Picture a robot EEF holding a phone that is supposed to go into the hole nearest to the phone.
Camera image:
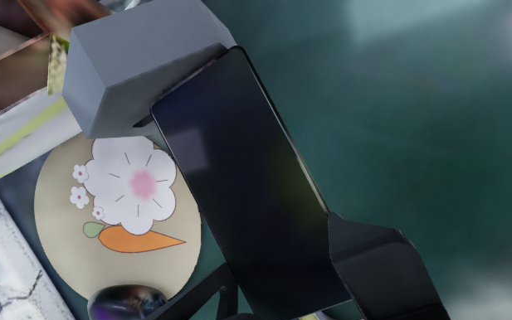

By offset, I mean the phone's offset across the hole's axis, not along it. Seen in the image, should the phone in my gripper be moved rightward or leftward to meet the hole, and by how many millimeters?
Leftward, 18 mm
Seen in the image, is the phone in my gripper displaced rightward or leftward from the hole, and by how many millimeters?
Rightward, 18 mm
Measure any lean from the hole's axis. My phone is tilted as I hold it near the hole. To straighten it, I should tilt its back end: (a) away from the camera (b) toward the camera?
a
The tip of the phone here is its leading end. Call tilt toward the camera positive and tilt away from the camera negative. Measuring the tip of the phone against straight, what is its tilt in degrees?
-2°
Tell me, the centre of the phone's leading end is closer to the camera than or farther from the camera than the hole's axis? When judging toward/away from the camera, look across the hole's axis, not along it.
closer
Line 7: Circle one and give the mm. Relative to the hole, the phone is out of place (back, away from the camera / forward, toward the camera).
Forward, toward the camera, 30 mm
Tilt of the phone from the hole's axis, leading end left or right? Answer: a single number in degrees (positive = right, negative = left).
2
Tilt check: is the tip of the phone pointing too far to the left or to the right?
right
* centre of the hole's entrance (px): [175, 100]
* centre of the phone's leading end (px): [193, 76]
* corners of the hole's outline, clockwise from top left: [130, 127], [213, 68], [221, 72], [143, 127]
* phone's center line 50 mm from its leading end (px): [231, 149]
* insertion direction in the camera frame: [-0.49, -0.87, -0.02]
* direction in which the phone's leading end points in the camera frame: [-0.46, -0.89, 0.02]
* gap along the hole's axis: 2 mm
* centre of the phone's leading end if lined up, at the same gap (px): [177, 103]
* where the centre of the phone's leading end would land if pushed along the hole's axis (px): [191, 72]
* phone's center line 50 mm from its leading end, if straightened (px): [233, 148]
